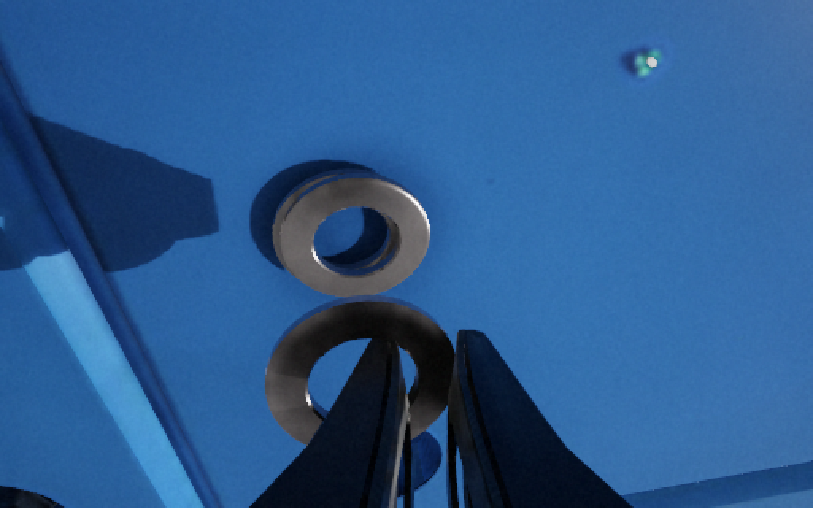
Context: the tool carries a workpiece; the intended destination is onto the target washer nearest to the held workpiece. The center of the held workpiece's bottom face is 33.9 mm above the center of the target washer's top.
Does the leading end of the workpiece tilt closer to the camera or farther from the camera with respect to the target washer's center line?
Farther
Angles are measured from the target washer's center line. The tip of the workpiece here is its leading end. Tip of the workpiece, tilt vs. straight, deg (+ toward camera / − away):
-10.4°
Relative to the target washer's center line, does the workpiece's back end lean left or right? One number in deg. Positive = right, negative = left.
1.8
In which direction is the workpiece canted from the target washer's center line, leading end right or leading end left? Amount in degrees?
1.8° left
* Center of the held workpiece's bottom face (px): (362, 374)
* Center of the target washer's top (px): (356, 243)
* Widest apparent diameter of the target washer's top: 150 px
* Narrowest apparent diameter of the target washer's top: 118 px
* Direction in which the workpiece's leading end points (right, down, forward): [-0.16, -0.46, 0.87]
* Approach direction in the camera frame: [-0.14, -0.61, 0.78]
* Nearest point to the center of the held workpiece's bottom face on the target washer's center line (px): (374, 372)
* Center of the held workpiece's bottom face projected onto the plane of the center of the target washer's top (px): (346, 245)
